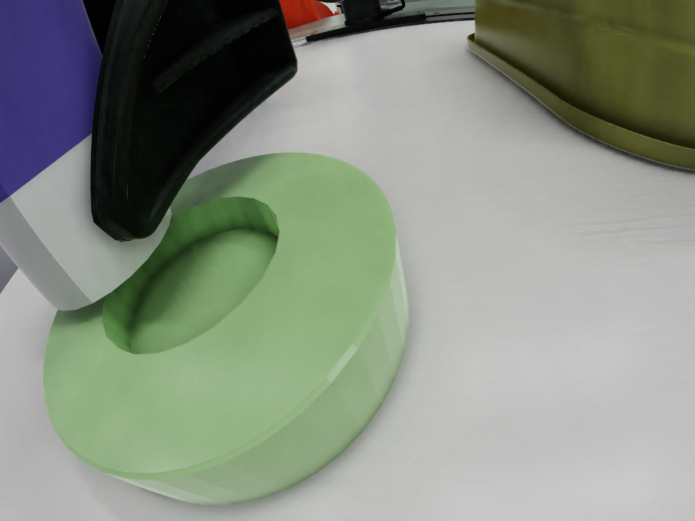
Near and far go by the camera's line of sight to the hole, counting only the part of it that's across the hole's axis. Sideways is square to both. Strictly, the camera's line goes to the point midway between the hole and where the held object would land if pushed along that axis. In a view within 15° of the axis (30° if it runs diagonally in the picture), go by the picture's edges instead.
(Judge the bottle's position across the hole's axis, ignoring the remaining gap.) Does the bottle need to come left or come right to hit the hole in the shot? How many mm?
Right, 14.8 mm
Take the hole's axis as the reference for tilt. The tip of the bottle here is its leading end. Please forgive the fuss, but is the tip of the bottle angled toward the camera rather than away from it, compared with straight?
No
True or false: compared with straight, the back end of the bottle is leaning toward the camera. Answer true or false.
true
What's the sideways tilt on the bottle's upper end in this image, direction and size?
Right, 2°
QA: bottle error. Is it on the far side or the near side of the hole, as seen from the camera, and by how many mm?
Far side, 28.9 mm
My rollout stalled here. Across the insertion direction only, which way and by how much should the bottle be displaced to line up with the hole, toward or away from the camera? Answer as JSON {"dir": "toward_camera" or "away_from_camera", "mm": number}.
{"dir": "toward_camera", "mm": 28.9}
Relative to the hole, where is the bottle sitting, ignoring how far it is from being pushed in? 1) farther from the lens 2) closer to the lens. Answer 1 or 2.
1
